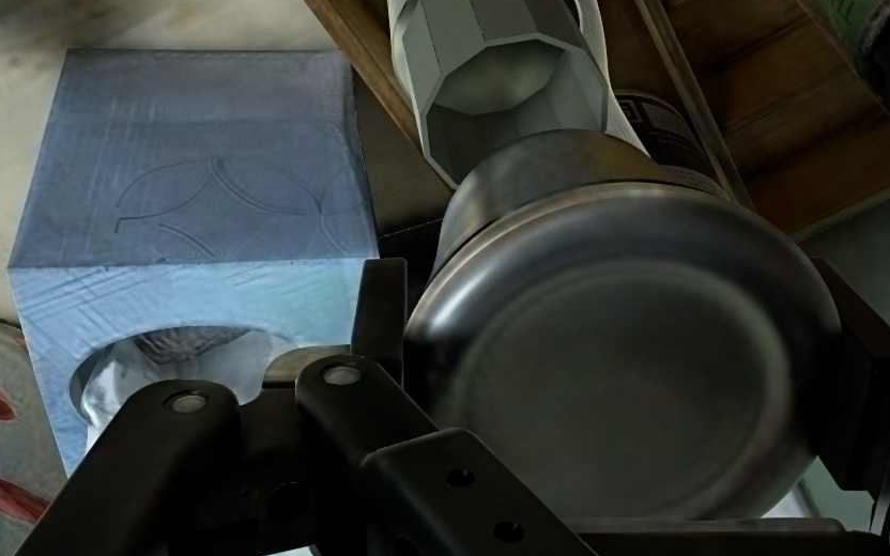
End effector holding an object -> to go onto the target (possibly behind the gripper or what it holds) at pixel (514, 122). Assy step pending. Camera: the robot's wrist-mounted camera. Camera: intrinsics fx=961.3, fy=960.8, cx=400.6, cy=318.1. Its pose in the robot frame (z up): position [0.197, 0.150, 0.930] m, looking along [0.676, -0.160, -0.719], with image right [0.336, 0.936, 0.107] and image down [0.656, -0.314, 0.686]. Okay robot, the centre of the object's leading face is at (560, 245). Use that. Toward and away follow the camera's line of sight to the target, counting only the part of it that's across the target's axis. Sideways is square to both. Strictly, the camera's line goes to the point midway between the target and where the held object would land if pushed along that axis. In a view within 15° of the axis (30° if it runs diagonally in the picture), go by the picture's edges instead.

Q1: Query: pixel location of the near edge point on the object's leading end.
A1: (520, 135)

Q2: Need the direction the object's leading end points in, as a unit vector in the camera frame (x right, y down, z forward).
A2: [0.01, -0.45, 0.90]

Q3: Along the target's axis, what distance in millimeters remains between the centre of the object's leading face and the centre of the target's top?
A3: 36.1 mm

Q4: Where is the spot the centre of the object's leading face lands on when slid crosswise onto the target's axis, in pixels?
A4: (550, 222)

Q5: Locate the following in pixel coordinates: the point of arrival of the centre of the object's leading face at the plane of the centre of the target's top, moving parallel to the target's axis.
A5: (524, 145)

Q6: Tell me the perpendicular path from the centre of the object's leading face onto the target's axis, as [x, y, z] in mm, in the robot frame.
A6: [-6.7, -0.5, 0.0]

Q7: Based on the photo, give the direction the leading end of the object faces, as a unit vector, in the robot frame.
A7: [0.32, 0.01, -0.95]

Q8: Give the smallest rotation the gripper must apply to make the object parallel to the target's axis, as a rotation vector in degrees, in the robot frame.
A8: [0, 18, 0]

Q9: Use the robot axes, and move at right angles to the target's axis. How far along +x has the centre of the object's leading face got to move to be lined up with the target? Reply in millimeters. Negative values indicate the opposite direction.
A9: -6.7

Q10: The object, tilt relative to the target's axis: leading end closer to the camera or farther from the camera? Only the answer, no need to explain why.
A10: farther

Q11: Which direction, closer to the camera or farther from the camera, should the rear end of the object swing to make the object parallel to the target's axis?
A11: farther

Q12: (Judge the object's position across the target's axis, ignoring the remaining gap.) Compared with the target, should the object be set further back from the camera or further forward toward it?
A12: Further forward

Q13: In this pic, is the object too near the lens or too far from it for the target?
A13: Too far

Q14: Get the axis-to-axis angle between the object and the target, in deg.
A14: 18.4
